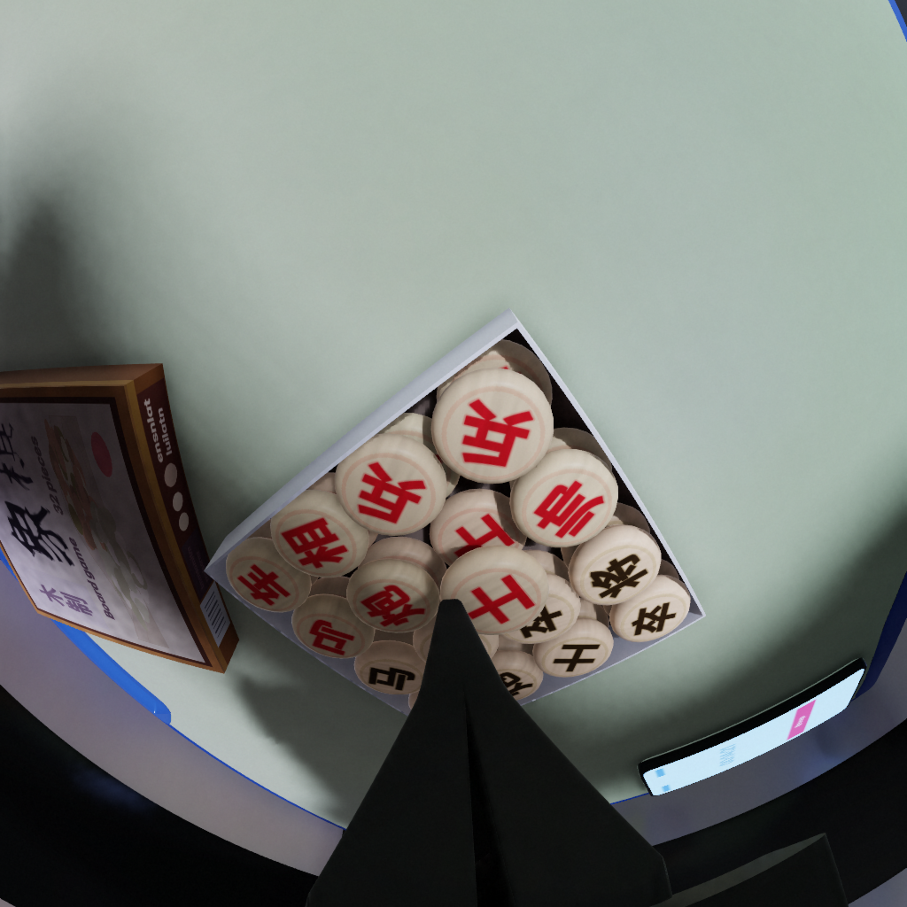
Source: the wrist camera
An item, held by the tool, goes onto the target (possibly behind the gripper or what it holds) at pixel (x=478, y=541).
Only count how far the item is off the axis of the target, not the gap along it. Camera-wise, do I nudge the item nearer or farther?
nearer
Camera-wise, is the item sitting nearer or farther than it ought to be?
farther
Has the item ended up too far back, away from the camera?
Yes
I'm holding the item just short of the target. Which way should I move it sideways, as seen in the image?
Left.
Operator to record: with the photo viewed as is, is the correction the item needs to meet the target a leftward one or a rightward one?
Leftward
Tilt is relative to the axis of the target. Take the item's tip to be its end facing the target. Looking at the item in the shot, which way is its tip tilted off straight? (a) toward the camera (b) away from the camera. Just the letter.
b
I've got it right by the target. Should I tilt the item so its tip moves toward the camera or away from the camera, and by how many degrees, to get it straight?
Tip toward the camera, 3°
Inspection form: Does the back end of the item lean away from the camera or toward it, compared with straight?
The back end leans 3° toward the camera.
